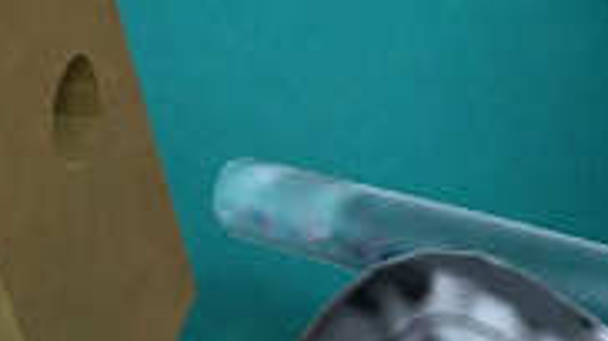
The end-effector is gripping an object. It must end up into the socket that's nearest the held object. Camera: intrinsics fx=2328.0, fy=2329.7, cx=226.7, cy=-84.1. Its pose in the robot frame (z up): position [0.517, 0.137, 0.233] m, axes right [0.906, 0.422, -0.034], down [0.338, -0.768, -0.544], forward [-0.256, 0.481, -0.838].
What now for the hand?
Swing the object's back end 7° up in the image and 3° toward the camera, pivoting on its leading end. Move the object 4.3 mm up in the image and 8.7 mm toward the camera. Then push it straight in.

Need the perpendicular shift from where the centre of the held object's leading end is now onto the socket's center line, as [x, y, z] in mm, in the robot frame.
[-2.0, -0.4, 9.5]

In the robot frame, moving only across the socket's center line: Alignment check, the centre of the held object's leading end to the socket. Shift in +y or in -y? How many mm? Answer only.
-y, 0.4 mm

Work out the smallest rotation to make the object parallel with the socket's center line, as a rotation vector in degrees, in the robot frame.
[0, -6, 5]
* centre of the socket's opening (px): [78, 112]
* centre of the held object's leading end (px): [223, 193]
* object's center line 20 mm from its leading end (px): [492, 264]
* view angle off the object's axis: 74°
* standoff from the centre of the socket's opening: 8.3 mm
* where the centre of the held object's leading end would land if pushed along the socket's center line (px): [117, 178]
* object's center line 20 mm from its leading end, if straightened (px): [496, 230]
